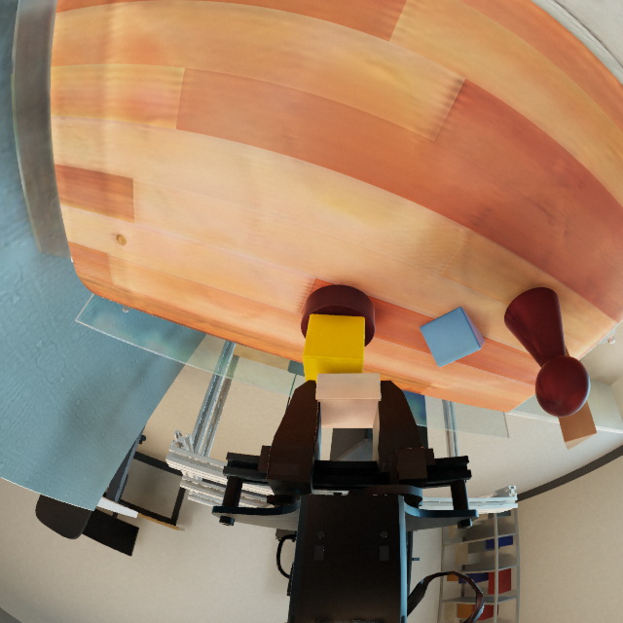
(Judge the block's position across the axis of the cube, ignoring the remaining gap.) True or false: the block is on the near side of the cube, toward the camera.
False
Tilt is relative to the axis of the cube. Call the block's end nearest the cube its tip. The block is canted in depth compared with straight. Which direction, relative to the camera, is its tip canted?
Away from the camera
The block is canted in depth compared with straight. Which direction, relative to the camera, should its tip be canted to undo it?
Toward the camera
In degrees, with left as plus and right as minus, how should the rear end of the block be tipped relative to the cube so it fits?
+3°
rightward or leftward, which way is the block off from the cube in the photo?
rightward
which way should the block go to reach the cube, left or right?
left
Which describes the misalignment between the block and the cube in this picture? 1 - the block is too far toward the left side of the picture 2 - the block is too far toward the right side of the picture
2
